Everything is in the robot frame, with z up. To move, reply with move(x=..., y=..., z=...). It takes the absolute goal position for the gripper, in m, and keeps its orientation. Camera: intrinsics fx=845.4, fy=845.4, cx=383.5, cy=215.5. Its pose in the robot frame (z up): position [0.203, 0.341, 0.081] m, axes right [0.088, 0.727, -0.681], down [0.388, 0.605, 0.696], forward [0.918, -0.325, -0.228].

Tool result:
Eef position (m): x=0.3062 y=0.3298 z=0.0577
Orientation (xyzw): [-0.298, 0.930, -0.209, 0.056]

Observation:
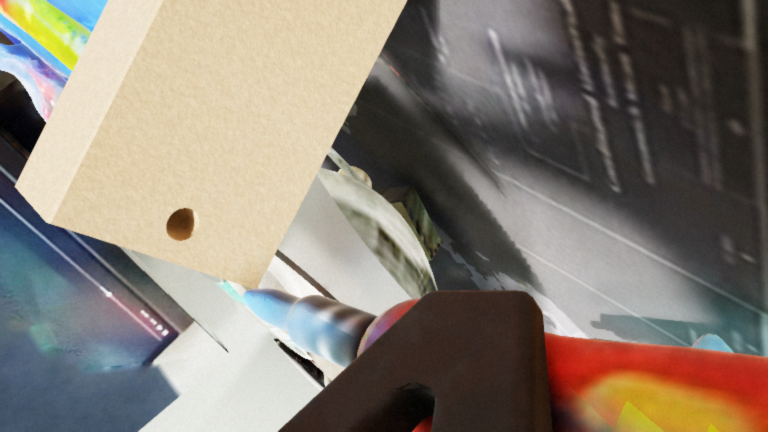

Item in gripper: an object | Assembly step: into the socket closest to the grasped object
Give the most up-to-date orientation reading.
[-0.298, 0.930, -0.209, 0.056]
